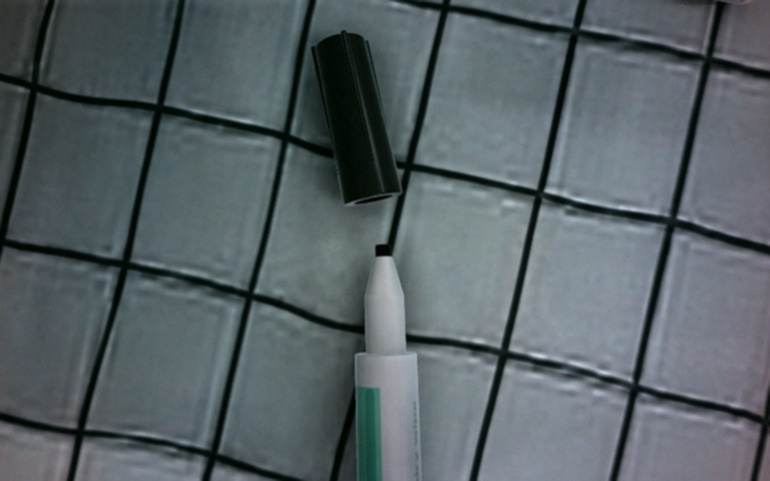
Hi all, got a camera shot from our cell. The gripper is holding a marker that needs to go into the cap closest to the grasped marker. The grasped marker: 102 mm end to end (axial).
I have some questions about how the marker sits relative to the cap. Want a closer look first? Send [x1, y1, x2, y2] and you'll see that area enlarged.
[270, 150, 480, 360]
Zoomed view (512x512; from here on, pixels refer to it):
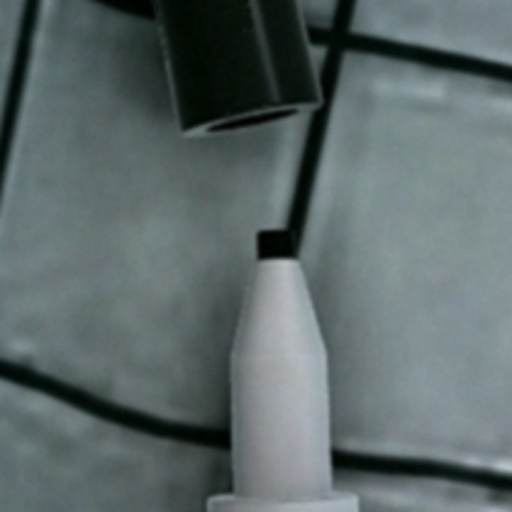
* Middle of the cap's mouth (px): (252, 120)
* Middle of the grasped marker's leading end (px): (275, 232)
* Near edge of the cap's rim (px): (250, 115)
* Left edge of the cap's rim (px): (205, 130)
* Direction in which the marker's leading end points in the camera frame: [-0.03, -0.99, 0.16]
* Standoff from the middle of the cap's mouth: 12.2 mm
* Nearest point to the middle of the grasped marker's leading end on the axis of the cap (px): (275, 232)
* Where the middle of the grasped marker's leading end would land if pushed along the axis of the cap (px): (251, 119)
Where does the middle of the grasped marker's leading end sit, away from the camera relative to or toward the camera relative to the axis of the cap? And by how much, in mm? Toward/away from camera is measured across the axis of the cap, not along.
Can't tell exactly from this view: somewhere between 9.0 mm toward and 2.0 mm away. A closer look or another angle would help.
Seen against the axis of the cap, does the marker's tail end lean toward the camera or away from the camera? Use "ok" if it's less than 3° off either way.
Toward
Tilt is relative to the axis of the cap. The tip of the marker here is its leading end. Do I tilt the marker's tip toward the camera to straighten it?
Yes.
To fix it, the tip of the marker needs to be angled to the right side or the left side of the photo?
It needs to be angled to the left side.
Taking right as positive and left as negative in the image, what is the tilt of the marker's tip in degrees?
10°
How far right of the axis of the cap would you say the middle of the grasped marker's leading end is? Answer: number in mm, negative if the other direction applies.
-0.1
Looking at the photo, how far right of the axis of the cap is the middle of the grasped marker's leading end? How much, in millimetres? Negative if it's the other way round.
-0.1
